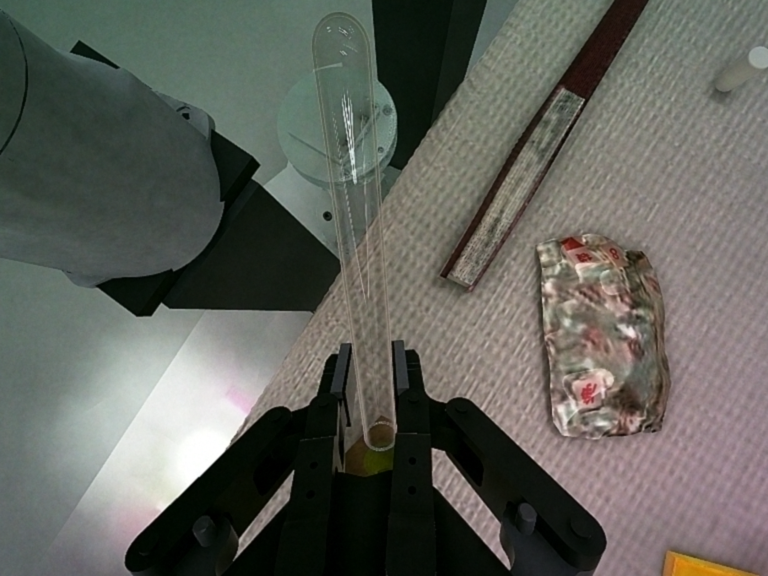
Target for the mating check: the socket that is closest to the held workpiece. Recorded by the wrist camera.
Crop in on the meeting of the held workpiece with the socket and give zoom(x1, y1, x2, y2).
zoom(280, 310, 460, 490)
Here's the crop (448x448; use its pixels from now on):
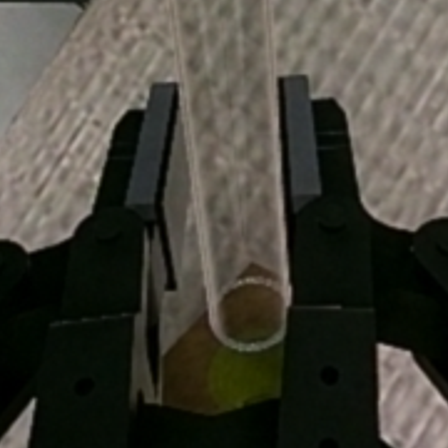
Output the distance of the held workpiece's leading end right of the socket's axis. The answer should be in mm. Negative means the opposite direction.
-0.8
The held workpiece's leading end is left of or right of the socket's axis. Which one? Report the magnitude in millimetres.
left, 0.8 mm
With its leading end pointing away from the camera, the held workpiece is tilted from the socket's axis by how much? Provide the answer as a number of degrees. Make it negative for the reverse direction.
4
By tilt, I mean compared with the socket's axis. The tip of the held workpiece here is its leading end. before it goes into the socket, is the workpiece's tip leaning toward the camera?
no
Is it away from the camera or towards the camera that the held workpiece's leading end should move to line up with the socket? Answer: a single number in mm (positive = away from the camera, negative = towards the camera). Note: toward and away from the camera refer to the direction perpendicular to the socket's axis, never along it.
-1.9
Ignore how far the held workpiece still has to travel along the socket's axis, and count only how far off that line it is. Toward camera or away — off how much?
1.9 mm away from the camera.
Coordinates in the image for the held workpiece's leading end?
[251, 313]
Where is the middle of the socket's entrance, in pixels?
[261, 373]
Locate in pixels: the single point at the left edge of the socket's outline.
[218, 379]
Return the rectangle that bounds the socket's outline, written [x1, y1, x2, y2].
[218, 337, 303, 412]
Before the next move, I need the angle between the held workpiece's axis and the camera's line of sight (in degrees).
39 deg
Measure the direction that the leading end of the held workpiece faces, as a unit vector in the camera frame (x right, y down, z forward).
[0.07, 0.89, 0.45]
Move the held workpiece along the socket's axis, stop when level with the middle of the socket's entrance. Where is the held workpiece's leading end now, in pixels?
[257, 367]
